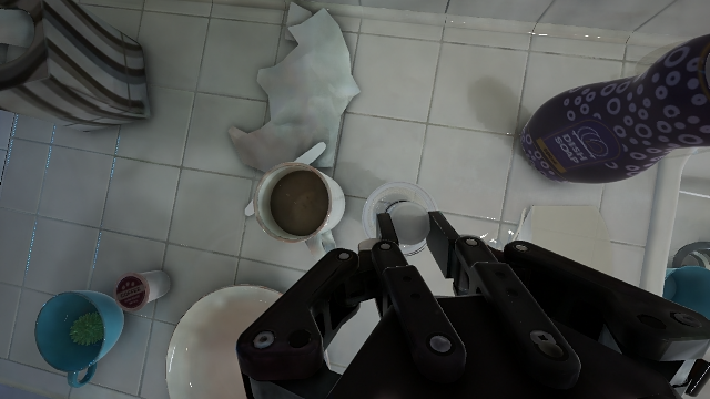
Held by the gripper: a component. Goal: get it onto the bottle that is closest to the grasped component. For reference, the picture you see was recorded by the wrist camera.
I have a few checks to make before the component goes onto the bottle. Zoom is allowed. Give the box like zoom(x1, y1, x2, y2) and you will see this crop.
zoom(320, 180, 440, 300)
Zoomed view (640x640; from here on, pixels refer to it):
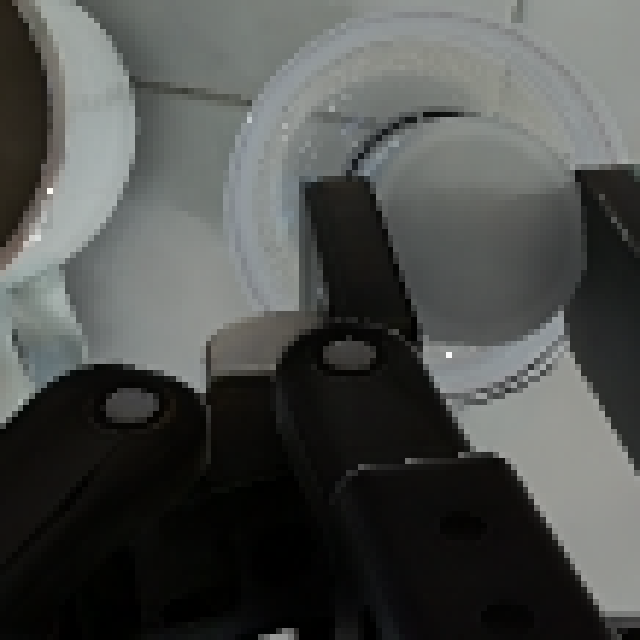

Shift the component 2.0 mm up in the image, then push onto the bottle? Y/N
No. Tilt the component's back end 8° left and 5° down in the image, pivoting on its leading end. Then make that move, and push it straight on.

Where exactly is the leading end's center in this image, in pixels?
(452, 236)

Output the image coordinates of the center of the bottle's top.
(442, 215)

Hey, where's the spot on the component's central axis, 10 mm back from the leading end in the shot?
(470, 231)

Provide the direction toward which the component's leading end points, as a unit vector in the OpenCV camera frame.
[-0.03, 0.13, 0.99]

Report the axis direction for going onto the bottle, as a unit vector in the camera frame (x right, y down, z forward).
[0.11, 0.04, 0.99]

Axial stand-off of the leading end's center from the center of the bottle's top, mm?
Can't tell exactly from nearly end-on: roughly 0 to 19 mm. A side view would settle it.

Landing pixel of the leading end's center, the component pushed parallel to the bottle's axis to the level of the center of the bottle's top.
(446, 231)

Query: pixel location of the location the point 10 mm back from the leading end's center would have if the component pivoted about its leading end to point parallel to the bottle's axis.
(458, 240)

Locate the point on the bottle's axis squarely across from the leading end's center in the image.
(448, 218)

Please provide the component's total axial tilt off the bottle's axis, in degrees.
10
